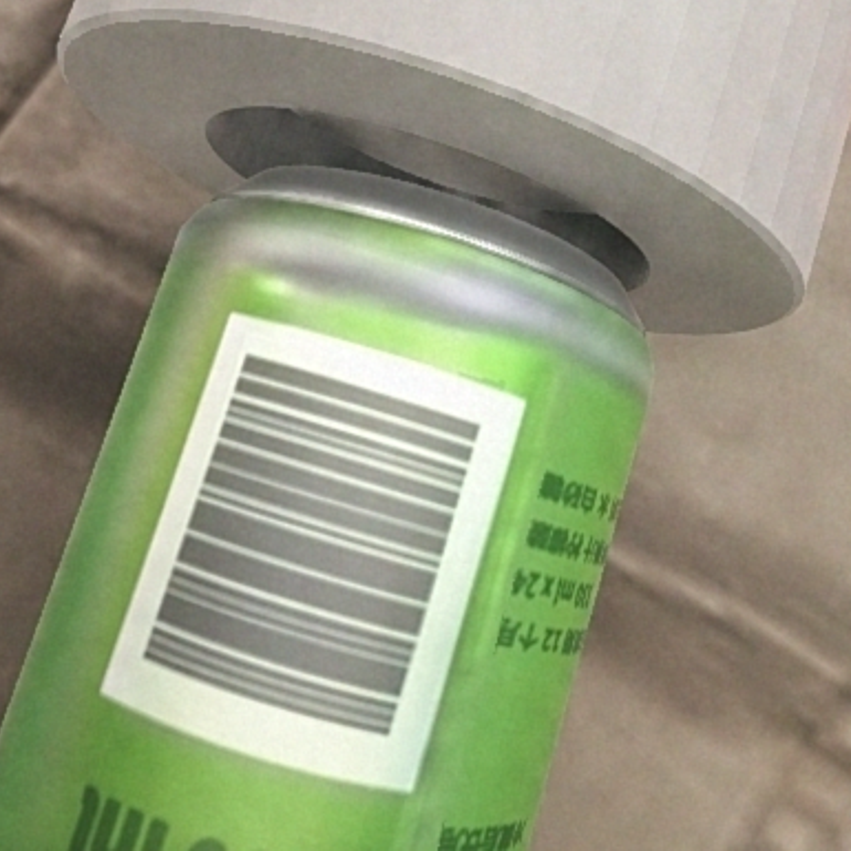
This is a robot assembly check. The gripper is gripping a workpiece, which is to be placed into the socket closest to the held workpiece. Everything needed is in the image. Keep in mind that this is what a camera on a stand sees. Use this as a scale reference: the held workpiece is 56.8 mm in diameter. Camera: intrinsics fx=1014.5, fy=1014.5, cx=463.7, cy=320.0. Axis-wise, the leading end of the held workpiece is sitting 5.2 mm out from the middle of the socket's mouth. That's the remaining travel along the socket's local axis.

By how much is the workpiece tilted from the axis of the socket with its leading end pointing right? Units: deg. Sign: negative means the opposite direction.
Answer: -0.7

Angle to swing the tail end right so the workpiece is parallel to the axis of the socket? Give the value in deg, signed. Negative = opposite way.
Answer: -0.7

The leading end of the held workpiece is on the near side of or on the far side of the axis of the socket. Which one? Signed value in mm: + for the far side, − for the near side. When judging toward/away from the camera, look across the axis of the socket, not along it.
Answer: -8

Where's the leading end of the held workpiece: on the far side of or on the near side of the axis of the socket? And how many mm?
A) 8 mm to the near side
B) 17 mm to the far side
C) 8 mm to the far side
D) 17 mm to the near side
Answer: A

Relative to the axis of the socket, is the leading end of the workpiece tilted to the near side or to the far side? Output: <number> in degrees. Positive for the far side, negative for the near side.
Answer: +0.2
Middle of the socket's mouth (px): (426, 214)
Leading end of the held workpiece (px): (439, 244)
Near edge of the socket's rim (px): (446, 144)
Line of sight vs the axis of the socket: 75.7°
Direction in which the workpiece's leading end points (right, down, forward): [0.29, -0.94, 0.16]
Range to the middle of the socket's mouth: 13.0 cm
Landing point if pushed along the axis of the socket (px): (452, 204)
